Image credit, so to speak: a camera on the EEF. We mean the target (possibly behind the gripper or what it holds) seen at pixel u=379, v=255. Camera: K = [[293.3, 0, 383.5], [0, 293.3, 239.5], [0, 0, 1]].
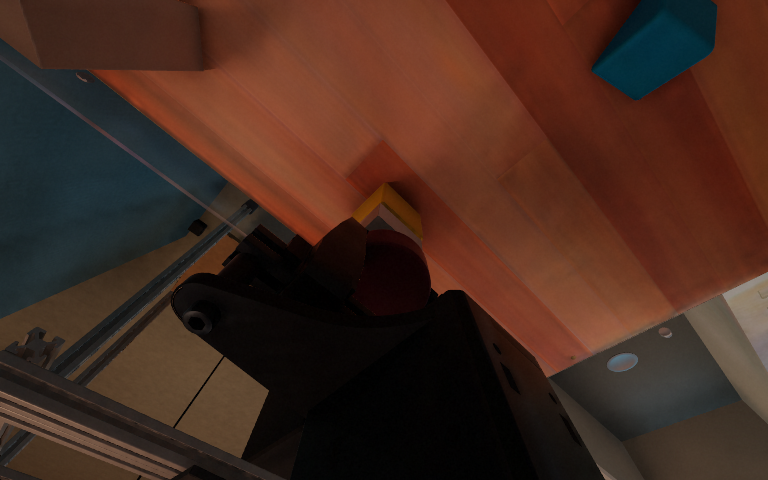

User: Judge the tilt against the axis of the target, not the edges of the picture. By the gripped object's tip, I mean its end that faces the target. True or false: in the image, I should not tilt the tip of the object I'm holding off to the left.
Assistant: True
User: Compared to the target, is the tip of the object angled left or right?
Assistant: Left.
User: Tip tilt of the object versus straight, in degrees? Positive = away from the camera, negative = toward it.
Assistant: +9°
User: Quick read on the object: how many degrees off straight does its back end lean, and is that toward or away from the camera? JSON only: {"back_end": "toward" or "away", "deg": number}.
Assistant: {"back_end": "toward", "deg": 9}
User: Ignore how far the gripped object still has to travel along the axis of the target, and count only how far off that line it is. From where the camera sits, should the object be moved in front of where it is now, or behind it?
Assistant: in front
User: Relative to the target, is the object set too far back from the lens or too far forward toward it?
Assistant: Too far back from the lens, 3.2 mm.
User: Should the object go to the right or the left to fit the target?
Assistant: It should go to the left.
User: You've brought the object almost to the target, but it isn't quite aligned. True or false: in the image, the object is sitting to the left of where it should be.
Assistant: False
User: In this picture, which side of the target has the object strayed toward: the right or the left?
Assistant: It has strayed toward the right.
